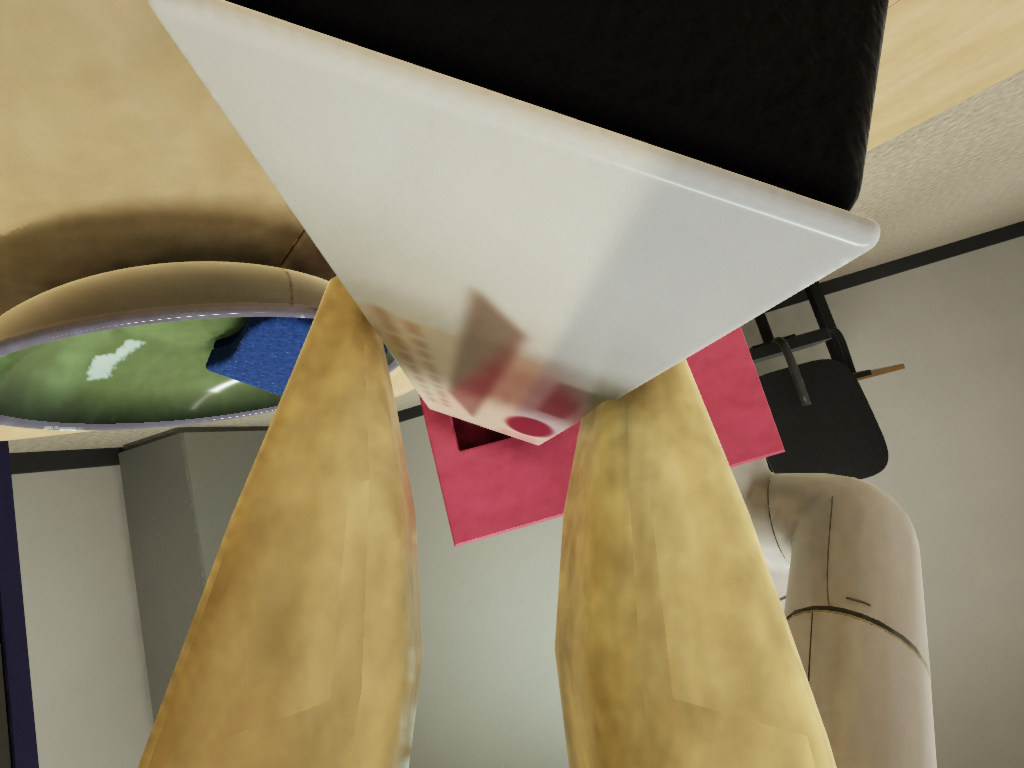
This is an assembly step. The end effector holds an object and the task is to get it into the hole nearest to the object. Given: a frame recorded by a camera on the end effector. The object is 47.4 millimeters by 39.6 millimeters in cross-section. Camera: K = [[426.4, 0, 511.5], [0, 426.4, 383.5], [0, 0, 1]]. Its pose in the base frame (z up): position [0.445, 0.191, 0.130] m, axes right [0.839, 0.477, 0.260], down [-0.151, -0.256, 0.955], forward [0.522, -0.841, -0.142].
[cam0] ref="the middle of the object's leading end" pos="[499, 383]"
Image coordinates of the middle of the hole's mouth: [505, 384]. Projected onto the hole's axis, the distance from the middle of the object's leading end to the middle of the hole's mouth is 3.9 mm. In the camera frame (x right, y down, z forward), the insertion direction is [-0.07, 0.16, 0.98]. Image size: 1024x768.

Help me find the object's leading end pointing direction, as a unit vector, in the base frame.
[0.41, -0.91, 0.05]
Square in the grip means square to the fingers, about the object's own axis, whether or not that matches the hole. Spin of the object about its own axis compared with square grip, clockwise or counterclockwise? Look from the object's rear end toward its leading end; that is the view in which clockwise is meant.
Clockwise
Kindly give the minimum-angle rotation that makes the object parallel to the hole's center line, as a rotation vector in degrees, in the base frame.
[3, 1, 1]
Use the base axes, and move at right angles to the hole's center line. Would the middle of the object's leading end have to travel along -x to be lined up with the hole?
No
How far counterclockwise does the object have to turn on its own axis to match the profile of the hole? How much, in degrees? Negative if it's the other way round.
33.3
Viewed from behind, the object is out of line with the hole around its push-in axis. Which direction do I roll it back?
Counterclockwise
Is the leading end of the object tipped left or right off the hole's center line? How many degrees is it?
0.6 degrees left
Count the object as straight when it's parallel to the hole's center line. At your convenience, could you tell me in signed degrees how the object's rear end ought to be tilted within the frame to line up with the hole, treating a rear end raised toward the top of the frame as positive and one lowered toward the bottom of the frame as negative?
-3.3°
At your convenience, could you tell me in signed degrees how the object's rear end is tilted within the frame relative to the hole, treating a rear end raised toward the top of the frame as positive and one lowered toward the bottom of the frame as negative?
+3.3°
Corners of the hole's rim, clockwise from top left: [433, 350], [550, 322], [578, 419], [458, 451]
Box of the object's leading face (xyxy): [428, 322, 566, 446]
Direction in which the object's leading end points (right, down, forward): [-0.07, 0.22, 0.97]
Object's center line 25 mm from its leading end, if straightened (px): [501, 371]
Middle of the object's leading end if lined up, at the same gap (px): [506, 383]
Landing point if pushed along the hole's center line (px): [498, 384]
